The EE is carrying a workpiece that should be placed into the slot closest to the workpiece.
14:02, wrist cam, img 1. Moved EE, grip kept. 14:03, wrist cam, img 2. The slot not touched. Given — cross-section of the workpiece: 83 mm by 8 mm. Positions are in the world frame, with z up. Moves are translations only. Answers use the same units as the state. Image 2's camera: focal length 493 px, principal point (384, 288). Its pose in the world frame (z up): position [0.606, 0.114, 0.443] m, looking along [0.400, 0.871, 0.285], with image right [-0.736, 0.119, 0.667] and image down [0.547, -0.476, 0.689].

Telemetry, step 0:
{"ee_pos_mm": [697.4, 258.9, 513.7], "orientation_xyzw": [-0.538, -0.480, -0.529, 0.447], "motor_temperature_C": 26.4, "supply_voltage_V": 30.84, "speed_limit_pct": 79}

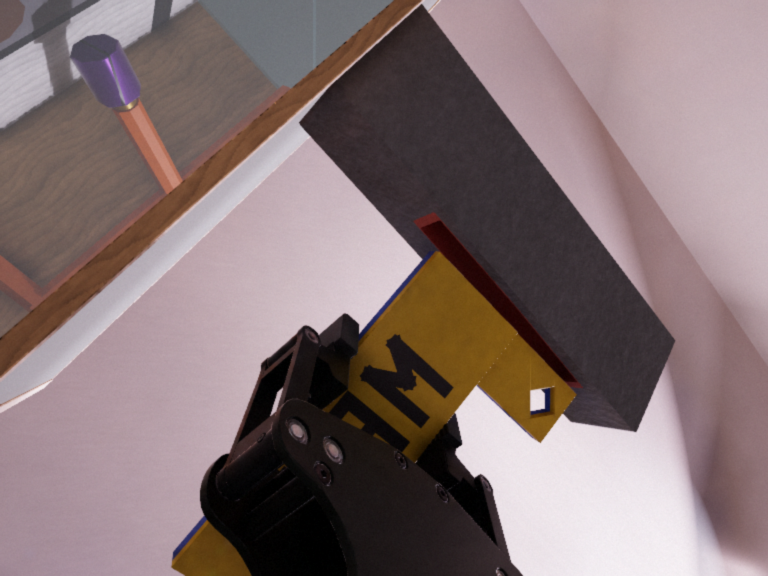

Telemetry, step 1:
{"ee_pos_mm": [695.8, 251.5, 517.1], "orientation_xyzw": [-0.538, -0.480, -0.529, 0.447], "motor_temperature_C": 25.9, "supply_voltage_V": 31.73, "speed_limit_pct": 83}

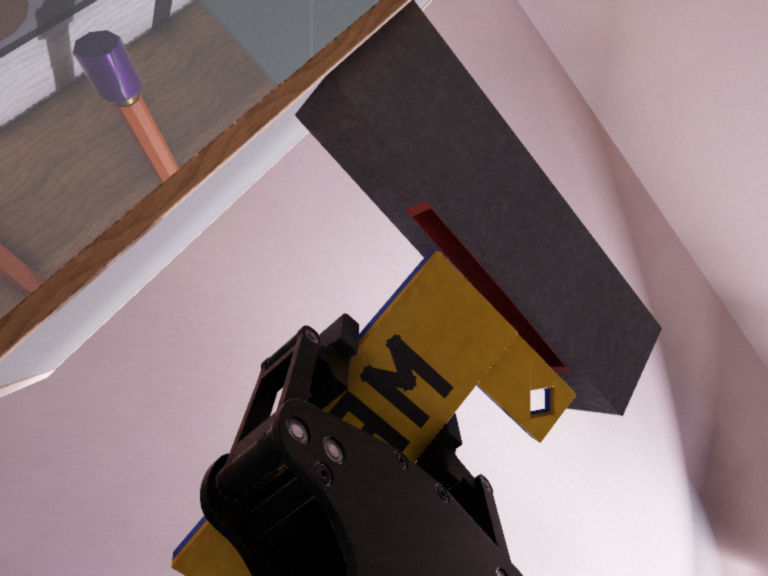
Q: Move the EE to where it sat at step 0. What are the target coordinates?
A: [697.4, 258.9, 513.7]
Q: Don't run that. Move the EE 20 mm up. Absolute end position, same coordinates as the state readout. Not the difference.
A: [695.8, 251.5, 537.1]
